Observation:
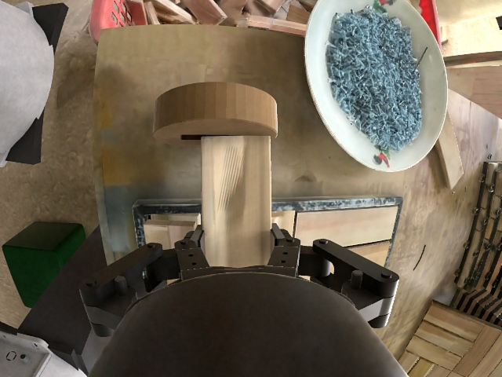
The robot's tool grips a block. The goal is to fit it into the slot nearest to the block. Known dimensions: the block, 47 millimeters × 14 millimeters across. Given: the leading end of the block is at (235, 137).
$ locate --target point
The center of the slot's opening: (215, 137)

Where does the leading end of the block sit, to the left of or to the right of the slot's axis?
Right
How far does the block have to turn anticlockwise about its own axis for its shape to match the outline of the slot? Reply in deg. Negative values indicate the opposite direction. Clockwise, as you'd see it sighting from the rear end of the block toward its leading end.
-10
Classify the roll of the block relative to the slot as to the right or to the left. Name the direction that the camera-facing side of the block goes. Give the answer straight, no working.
Left
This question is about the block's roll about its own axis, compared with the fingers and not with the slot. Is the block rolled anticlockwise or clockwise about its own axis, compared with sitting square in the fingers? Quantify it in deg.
Anticlockwise, 1 degree
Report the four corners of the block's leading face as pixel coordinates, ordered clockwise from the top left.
(200, 136), (270, 135), (268, 139), (203, 140)
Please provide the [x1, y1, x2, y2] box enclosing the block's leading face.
[200, 135, 270, 140]
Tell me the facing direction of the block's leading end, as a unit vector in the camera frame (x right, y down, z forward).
[-0.02, -1.00, -0.01]
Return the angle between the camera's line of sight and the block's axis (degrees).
79 degrees
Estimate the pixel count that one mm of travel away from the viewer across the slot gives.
0.3
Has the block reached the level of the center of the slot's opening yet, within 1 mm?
Yes
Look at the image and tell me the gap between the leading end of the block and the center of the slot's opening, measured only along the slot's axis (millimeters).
0.2 mm
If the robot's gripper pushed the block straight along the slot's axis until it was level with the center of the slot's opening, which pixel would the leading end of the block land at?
(235, 137)
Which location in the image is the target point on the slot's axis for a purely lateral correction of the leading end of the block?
(215, 137)
